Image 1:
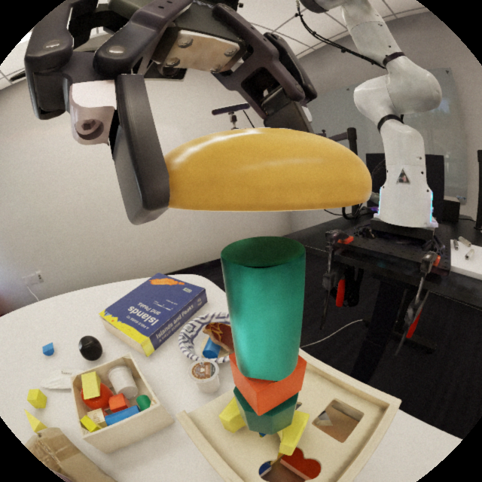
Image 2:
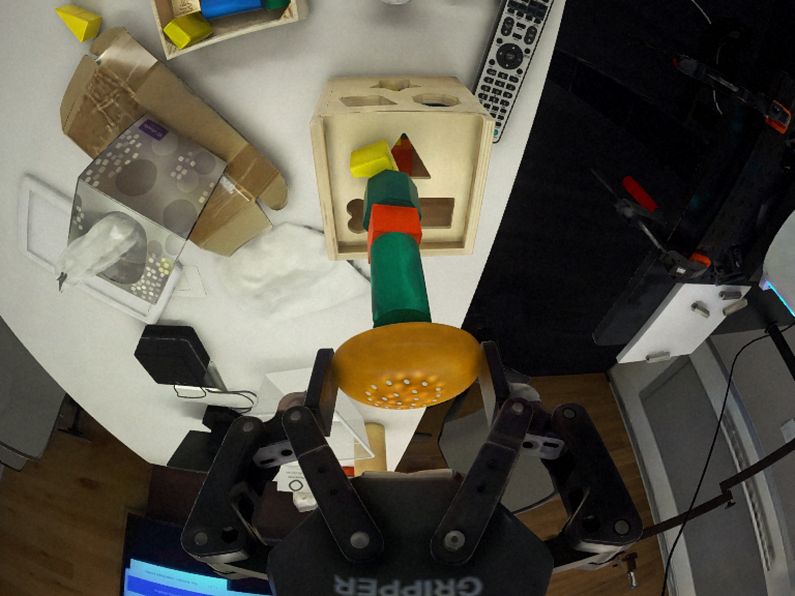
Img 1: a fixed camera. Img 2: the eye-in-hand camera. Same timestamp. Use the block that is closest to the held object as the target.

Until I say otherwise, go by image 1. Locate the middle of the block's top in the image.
(263, 247)
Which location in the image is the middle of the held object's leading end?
(259, 190)
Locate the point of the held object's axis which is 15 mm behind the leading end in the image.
(258, 145)
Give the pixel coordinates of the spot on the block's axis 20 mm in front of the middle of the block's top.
(258, 190)
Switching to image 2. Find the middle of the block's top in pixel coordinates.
(402, 327)
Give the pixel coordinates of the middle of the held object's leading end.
(406, 361)
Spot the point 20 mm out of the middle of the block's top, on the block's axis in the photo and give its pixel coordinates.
(406, 360)
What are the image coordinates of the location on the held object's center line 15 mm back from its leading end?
(409, 390)
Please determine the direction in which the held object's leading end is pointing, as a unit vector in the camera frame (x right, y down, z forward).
[-0.07, -0.80, 0.60]
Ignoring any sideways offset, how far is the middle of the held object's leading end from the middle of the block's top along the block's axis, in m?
0.0202 m
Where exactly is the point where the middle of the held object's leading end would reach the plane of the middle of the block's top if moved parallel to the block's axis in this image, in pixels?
(403, 327)
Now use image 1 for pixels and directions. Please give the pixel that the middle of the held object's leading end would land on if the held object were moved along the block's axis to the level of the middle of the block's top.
(263, 246)
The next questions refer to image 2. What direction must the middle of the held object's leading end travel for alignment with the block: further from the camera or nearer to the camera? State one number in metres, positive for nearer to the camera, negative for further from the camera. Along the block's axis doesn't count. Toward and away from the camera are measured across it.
-0.0001
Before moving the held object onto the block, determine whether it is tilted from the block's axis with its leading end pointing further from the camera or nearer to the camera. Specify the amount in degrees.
nearer, 5.0°
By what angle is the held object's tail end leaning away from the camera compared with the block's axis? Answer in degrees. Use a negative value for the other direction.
5.0
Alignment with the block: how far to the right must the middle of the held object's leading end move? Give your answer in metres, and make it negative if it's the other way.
-0.0003
